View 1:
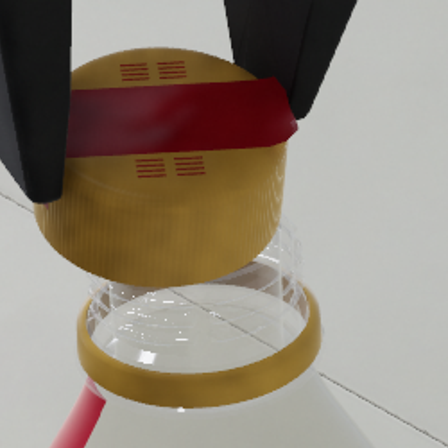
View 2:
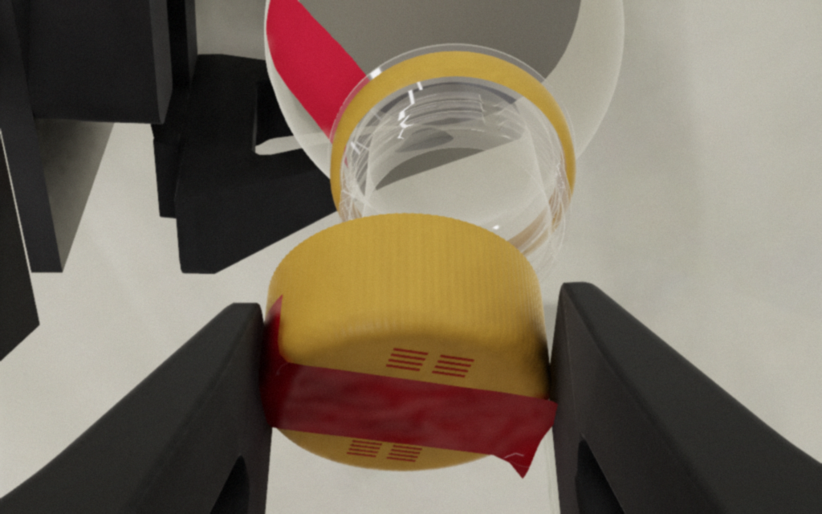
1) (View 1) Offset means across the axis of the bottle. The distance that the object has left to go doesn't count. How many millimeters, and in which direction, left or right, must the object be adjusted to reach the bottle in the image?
4.0 mm, right
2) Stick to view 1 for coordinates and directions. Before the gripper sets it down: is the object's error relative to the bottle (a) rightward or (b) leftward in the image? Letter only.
b
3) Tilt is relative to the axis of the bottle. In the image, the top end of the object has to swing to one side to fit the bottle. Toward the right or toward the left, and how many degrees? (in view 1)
Toward the left, 6°
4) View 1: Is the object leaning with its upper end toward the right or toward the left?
Its upper end is leaning toward the right.
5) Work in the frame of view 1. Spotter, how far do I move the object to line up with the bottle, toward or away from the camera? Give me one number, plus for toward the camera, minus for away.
-5.9 mm
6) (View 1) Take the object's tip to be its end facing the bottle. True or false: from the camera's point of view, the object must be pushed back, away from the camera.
True
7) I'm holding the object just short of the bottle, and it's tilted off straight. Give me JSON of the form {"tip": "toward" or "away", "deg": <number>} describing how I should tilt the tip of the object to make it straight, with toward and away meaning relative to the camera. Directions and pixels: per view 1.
{"tip": "toward", "deg": 13}
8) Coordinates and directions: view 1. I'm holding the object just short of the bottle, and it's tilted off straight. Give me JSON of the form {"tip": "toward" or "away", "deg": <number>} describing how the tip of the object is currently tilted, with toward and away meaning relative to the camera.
{"tip": "away", "deg": 13}
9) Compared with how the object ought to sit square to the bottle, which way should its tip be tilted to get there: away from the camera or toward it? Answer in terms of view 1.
Toward it
